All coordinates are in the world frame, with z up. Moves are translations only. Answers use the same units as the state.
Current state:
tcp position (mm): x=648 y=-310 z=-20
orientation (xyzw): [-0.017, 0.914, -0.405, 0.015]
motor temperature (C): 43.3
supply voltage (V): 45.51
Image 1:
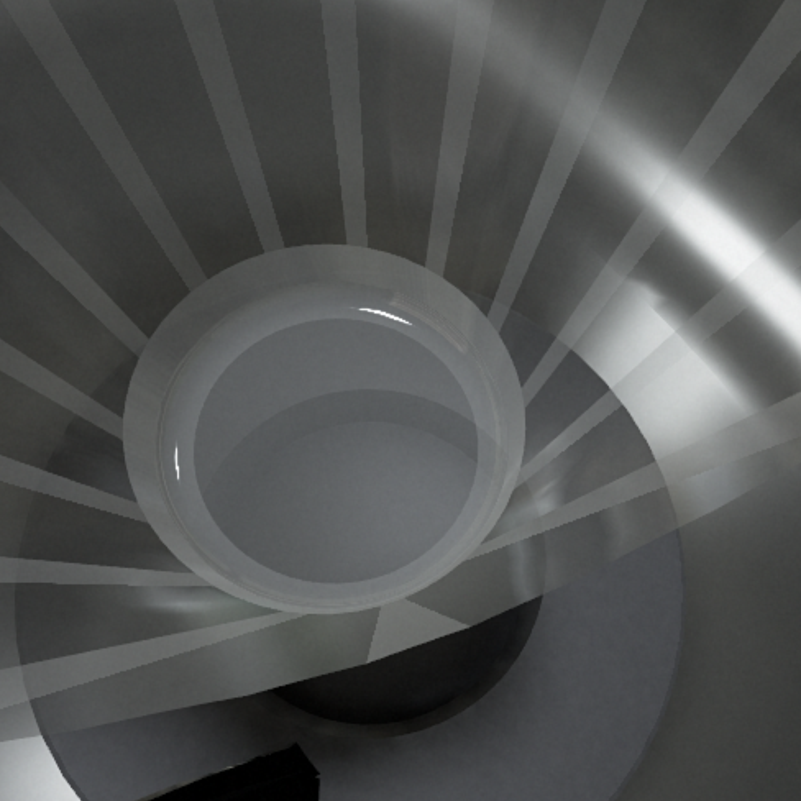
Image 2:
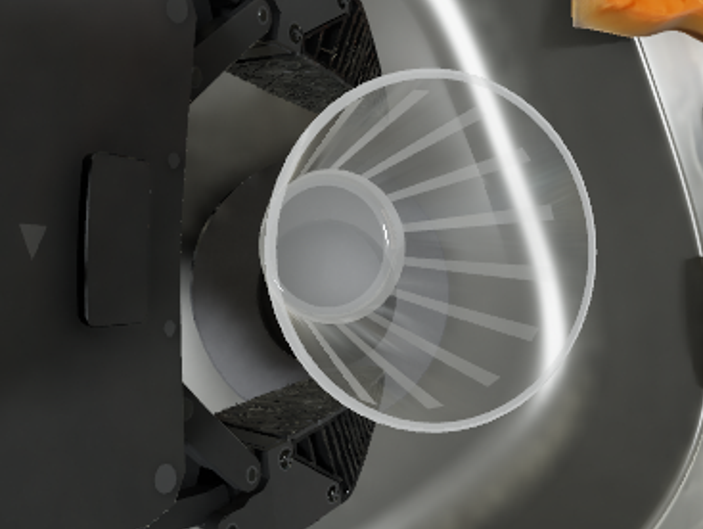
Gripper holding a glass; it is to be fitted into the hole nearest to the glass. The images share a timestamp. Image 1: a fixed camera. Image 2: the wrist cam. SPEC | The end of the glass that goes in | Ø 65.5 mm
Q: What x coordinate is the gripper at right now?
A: 648 mm
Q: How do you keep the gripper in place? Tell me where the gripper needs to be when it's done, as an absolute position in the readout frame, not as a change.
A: x=648 y=-310 z=-20
